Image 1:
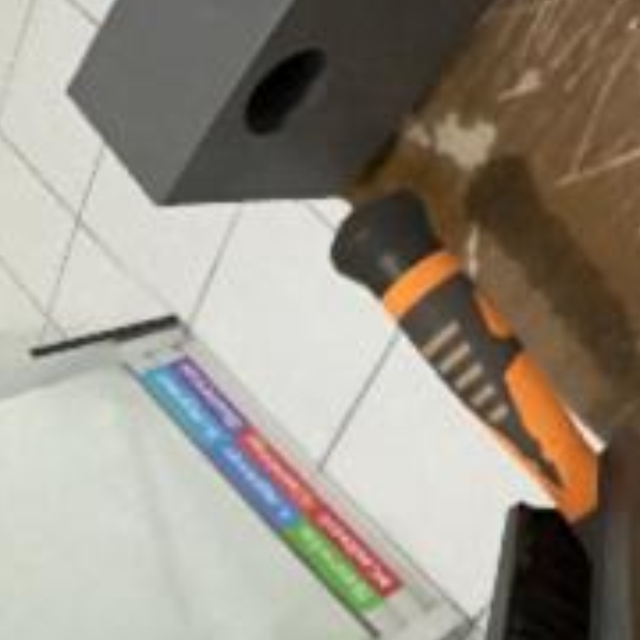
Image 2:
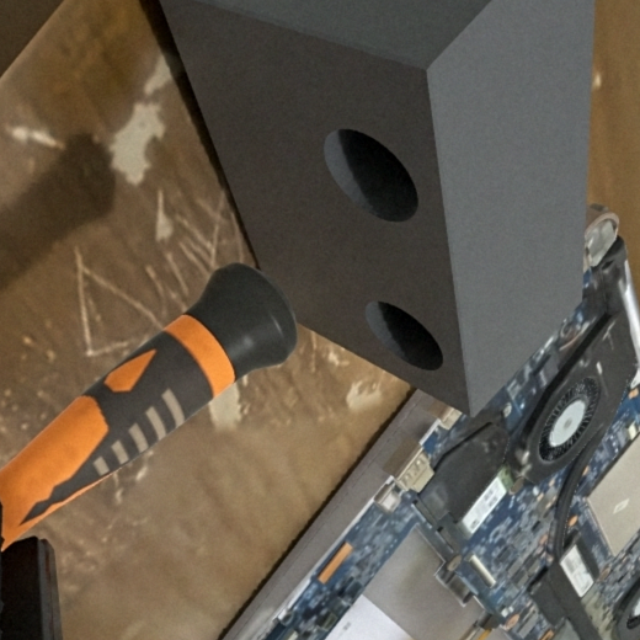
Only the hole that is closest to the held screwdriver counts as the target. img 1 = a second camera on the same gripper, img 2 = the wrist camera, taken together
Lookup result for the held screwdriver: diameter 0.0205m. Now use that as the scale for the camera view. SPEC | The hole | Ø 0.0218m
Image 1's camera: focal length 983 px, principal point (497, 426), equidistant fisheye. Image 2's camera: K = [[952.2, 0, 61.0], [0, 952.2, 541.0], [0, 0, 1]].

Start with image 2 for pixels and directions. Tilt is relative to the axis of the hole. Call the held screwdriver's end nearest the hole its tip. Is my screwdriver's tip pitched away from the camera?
Yes.

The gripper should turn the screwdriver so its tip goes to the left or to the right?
So the tip goes to the left.

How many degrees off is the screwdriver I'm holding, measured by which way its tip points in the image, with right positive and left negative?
9°

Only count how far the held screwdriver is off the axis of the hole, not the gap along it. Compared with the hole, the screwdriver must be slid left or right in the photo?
Left

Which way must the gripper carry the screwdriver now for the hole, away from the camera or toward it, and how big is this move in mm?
Away from the camera, 6.0 mm.

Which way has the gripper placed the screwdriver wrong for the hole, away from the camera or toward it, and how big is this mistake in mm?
Toward the camera, 6.0 mm.
